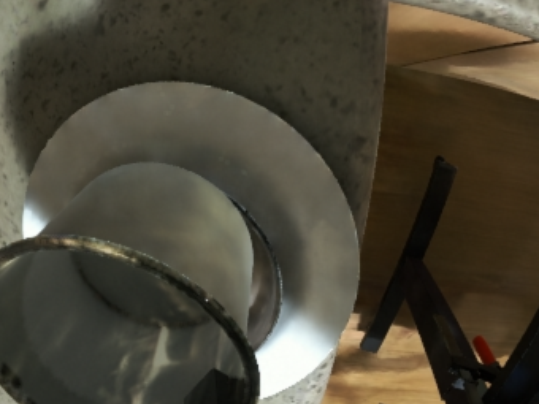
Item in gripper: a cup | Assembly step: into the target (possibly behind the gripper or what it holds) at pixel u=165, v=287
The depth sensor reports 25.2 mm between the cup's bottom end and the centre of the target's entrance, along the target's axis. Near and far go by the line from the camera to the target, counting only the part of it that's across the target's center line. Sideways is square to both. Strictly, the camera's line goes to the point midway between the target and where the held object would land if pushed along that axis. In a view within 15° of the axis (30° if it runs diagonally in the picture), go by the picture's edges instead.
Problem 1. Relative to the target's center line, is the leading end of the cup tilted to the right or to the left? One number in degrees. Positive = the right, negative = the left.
-9

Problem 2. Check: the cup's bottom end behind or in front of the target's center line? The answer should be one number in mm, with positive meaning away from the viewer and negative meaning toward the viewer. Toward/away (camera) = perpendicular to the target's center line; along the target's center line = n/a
-31

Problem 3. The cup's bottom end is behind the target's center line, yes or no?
no

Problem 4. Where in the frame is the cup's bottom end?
(156, 253)

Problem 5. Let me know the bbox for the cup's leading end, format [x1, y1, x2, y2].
[70, 161, 251, 325]

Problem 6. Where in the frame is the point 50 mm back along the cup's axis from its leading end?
(125, 320)

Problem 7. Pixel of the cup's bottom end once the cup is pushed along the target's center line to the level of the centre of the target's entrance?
(173, 234)

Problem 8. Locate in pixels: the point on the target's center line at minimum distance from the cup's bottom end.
(149, 310)

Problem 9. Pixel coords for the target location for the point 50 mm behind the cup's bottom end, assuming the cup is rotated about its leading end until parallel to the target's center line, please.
(108, 307)
